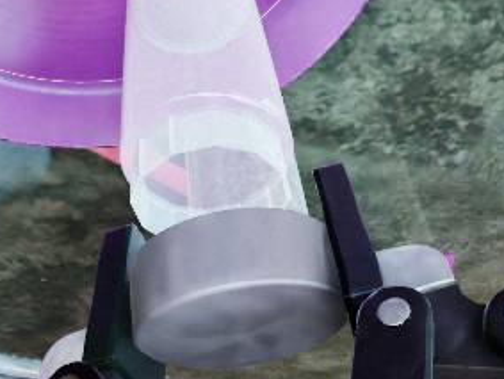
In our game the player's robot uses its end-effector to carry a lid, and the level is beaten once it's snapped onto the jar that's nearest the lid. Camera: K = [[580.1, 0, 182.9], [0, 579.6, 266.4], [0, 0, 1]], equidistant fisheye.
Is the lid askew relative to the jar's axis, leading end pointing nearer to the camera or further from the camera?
nearer
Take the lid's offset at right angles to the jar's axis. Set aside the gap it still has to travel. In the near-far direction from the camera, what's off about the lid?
It's too near the camera.
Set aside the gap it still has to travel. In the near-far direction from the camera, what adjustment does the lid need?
Move it farther from the camera.
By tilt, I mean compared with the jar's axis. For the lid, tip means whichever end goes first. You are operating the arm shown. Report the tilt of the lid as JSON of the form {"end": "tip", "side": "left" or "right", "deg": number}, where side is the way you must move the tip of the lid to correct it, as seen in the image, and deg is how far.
{"end": "tip", "side": "right", "deg": 2}
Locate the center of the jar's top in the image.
(212, 200)
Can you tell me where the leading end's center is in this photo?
(233, 265)
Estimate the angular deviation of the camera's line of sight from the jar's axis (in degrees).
49
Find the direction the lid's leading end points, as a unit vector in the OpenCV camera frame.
[-0.10, -0.88, 0.47]
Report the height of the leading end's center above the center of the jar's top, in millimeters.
20.0
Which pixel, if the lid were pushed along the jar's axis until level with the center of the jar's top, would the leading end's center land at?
(225, 192)
